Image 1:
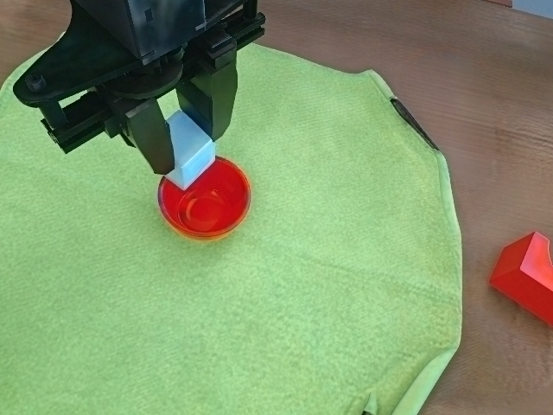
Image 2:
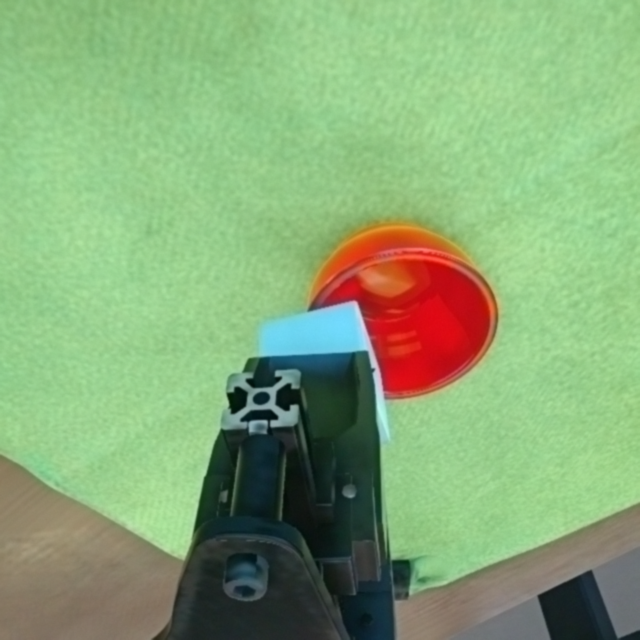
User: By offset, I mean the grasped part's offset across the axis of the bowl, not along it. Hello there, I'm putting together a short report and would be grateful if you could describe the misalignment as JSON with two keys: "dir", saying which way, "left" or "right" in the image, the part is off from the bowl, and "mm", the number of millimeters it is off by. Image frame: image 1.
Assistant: {"dir": "left", "mm": 10.7}

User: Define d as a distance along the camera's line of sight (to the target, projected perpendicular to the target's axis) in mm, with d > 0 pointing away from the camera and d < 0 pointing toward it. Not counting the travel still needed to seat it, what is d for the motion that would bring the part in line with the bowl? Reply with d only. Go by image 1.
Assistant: -16.2

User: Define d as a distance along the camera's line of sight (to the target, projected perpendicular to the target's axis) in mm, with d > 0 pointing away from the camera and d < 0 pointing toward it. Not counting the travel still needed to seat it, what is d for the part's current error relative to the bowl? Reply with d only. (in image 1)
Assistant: 16.2
